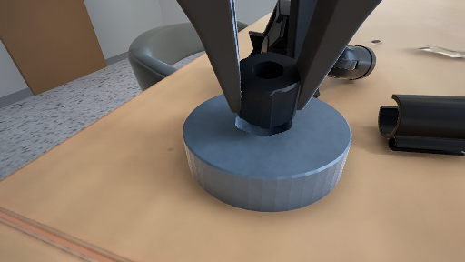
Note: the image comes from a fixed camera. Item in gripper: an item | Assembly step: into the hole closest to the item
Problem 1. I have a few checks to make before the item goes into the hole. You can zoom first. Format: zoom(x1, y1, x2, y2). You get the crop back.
zoom(200, 60, 330, 190)
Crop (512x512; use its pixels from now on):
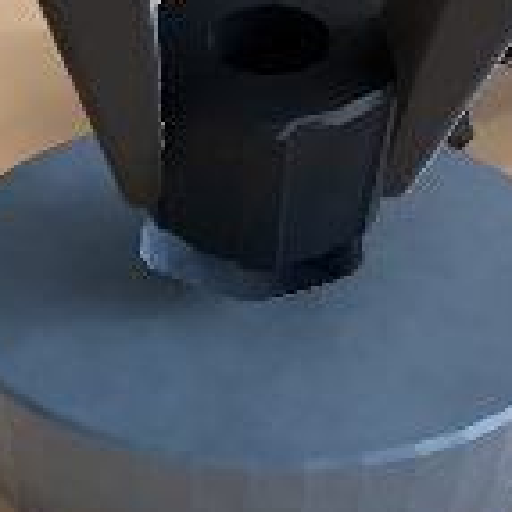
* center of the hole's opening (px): x=250, y=233
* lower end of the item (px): x=259, y=188
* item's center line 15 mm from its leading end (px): x=269, y=47
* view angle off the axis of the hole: 59.3°
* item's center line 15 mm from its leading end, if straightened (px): x=266, y=23
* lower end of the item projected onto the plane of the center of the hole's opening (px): x=256, y=258

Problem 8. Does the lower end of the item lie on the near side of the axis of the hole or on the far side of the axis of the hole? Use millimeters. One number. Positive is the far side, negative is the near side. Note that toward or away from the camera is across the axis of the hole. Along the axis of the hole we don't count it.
-4.6

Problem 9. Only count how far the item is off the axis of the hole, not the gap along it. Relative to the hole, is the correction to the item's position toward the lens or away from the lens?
Away from the lens

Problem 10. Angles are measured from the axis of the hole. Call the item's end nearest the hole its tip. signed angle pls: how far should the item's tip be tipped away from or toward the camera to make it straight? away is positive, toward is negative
-15.6°
